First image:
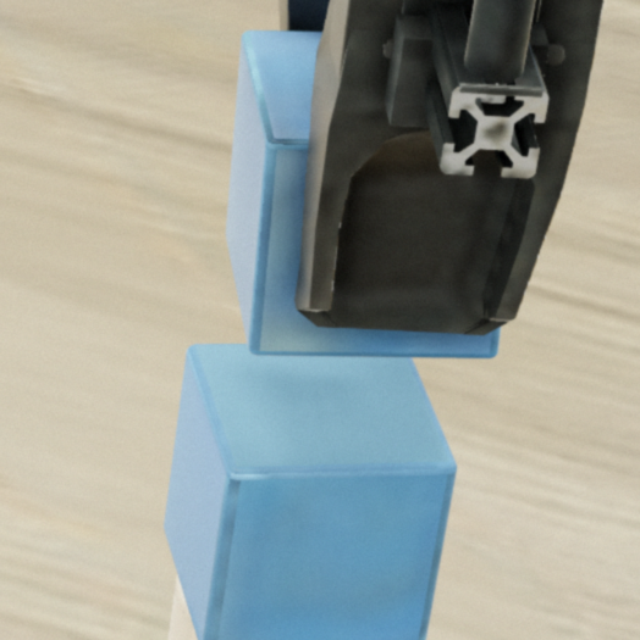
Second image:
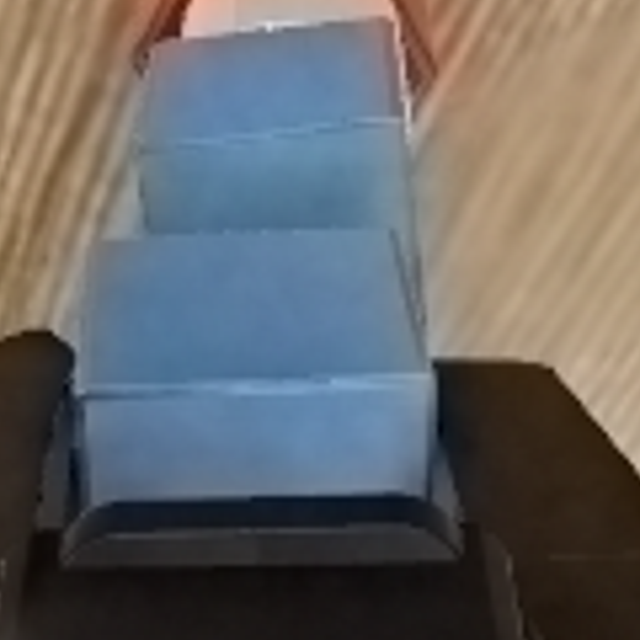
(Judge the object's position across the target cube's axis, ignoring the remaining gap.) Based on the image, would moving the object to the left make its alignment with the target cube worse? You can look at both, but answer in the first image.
No

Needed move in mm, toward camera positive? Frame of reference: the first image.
-3.2 mm

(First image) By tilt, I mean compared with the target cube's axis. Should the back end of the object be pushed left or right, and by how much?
Right, 3°

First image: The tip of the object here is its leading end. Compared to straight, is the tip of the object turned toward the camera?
Yes

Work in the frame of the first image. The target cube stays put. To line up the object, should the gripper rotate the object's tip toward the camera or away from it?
Rotate the tip 3° away from the camera.

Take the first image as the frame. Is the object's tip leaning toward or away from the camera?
It's leaning toward the camera.

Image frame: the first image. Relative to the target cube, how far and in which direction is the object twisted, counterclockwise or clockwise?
It's twisted 7° clockwise.

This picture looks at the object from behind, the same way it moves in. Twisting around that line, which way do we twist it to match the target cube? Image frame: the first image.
Counterclockwise.
